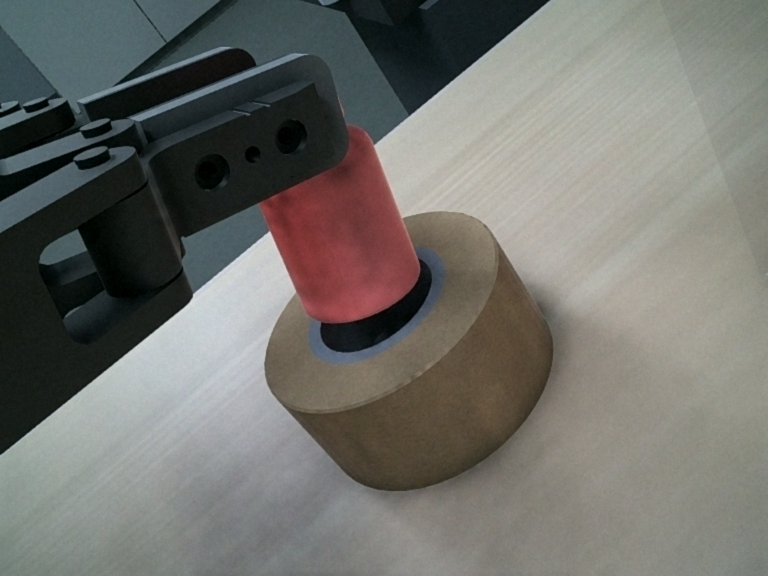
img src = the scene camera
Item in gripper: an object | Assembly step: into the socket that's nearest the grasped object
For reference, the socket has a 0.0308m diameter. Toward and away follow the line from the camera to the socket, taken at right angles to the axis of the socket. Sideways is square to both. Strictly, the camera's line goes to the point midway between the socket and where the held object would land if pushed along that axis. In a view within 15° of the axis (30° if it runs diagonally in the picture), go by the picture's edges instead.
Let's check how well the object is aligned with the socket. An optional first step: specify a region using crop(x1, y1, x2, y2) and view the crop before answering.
crop(200, 140, 470, 410)
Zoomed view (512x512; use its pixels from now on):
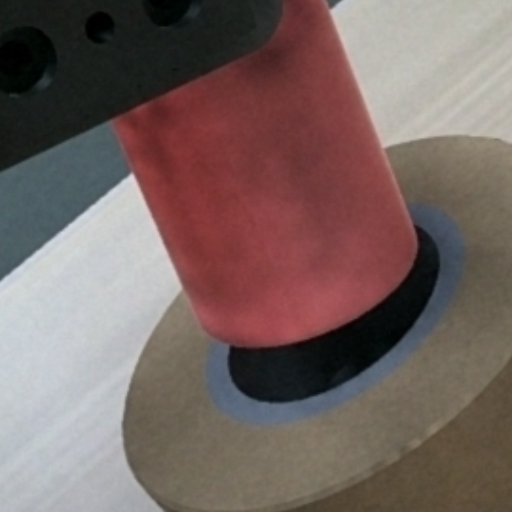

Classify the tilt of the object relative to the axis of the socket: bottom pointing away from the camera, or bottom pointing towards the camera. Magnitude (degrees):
Towards, 2.7°

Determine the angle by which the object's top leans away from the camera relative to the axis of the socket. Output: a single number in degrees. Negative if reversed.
2.7

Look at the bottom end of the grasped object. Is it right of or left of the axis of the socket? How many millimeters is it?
Left, 0.2 mm

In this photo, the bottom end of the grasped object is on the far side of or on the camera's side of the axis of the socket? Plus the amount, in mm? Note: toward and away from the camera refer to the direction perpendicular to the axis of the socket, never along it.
Camera's side, 0.4 mm

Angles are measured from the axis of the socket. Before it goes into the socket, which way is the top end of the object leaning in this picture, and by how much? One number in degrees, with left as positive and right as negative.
-13.3°

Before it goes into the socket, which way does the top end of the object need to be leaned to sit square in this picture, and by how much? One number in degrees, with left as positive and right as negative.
13.3°

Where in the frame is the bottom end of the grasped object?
(308, 281)

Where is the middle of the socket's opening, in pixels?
(331, 308)

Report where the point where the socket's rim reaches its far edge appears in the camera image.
(294, 259)

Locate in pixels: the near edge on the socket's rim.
(373, 364)

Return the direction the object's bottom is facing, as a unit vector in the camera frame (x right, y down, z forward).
[0.32, 0.82, 0.47]

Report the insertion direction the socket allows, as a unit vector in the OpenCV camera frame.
[0.51, 0.68, 0.53]

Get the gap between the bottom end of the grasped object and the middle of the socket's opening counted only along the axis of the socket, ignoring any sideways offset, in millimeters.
5.5 mm

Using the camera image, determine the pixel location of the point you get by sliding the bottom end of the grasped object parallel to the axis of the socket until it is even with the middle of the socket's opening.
(331, 311)

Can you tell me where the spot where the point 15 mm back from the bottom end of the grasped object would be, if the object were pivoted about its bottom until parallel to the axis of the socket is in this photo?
(242, 194)

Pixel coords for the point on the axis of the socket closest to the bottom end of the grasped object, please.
(308, 278)
